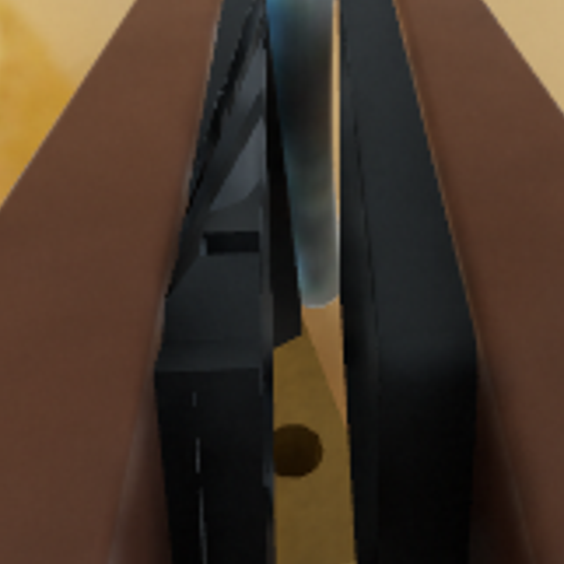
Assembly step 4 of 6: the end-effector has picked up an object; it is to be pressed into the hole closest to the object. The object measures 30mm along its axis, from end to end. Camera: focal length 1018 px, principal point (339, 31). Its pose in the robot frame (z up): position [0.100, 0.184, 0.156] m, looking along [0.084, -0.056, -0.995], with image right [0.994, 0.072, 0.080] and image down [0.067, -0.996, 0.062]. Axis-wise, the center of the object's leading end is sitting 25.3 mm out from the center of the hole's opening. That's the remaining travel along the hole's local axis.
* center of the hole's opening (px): (292, 450)
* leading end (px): (315, 295)
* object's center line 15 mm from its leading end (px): (307, 148)
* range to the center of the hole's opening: 10.6 cm
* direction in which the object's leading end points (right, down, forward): [0.02, 0.85, 0.53]
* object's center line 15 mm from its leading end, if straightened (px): (333, 159)
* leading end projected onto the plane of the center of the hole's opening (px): (291, 468)
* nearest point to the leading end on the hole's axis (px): (316, 278)
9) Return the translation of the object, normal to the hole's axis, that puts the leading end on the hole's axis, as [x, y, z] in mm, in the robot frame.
[0.1, 1.0, -1.5]
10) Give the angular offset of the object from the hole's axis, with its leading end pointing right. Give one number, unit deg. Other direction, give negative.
+7.7
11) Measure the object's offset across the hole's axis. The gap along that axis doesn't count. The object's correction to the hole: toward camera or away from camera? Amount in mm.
Away from camera, 2 mm.
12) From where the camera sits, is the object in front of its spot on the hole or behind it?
in front
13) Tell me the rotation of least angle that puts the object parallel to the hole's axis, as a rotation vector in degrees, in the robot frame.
[5, 4, -6]
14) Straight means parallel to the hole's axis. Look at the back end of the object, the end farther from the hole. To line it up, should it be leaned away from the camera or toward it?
Toward it
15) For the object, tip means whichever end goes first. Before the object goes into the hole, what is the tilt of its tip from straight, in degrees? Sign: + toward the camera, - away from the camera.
+3.7°
